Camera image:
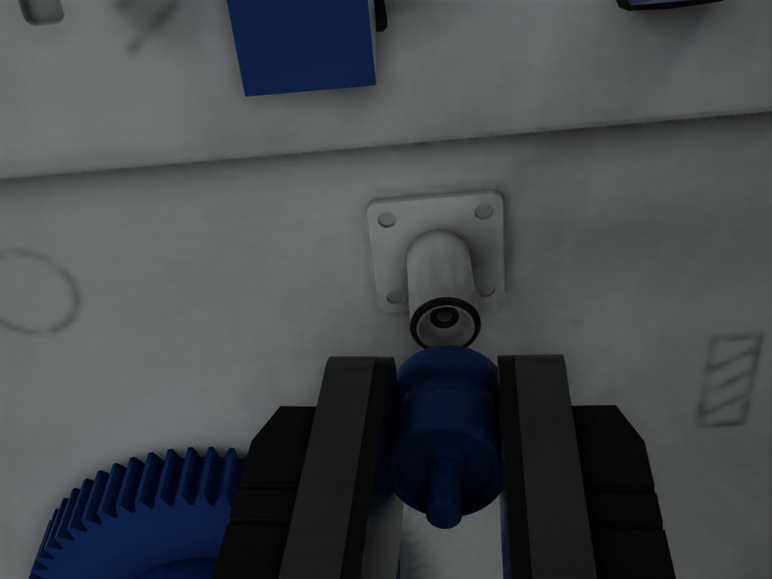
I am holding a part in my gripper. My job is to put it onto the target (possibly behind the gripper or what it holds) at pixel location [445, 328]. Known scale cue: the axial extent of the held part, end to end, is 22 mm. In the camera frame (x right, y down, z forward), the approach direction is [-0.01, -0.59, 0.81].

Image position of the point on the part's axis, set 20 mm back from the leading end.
[444, 505]
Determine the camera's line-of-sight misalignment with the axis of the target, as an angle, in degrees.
39°
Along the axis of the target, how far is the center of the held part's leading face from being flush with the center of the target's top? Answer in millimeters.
5 mm
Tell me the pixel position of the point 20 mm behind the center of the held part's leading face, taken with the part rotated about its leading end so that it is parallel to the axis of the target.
[462, 531]
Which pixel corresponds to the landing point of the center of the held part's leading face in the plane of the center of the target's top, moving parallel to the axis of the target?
[446, 365]
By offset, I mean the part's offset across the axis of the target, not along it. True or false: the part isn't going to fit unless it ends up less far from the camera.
True
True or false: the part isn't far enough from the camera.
False
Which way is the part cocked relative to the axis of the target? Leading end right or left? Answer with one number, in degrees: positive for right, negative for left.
4
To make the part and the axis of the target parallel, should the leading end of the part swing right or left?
left
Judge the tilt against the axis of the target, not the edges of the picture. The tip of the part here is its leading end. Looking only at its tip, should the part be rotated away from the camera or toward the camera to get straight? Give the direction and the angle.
Toward the camera, 10°
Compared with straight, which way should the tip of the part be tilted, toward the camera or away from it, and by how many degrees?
Toward the camera, 10°
